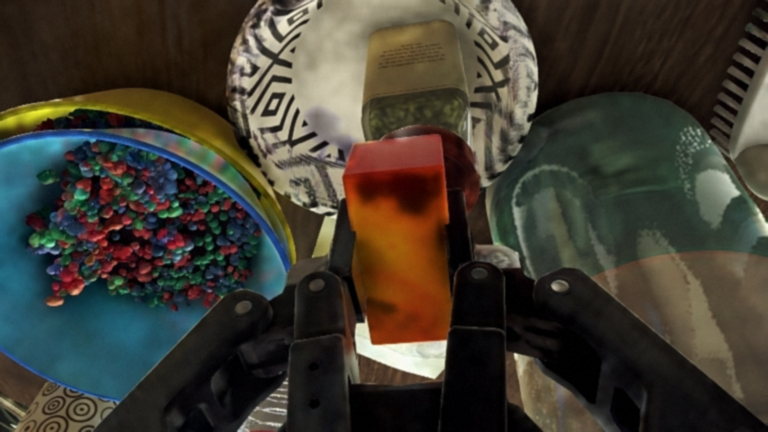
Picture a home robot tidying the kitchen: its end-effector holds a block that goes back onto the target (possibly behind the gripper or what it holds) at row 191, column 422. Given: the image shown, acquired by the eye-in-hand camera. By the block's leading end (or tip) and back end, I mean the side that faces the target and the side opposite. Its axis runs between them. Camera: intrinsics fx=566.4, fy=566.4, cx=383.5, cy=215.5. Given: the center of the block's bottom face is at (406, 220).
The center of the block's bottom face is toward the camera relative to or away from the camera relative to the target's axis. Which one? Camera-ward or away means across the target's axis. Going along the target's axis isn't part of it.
Toward
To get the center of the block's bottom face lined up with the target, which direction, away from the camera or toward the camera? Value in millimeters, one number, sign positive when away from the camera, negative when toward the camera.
+7
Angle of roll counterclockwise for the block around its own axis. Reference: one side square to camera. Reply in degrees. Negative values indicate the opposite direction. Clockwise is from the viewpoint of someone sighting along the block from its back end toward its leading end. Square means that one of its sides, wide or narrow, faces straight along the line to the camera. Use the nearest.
+9
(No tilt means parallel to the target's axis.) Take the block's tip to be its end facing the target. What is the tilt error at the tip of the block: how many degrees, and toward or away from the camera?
16° away from the camera
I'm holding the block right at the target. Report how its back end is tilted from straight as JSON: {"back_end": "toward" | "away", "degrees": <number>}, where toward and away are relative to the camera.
{"back_end": "toward", "degrees": 16}
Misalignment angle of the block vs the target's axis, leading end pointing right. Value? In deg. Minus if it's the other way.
+1
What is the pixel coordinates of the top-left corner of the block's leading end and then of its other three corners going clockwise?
(352, 142), (440, 132), (454, 289), (377, 295)
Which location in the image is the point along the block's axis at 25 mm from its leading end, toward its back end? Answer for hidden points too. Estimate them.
(404, 257)
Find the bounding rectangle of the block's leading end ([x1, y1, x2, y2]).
[352, 132, 454, 295]
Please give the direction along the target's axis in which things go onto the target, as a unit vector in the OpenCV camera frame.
[0.02, -0.67, 0.74]
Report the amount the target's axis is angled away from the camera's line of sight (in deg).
40°
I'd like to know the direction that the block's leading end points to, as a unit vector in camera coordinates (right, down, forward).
[0.06, -0.44, 0.90]
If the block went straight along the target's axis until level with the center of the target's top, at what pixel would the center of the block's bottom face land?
(406, 177)
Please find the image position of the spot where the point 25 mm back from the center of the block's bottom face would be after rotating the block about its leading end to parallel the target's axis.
(407, 274)
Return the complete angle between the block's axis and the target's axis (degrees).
16°
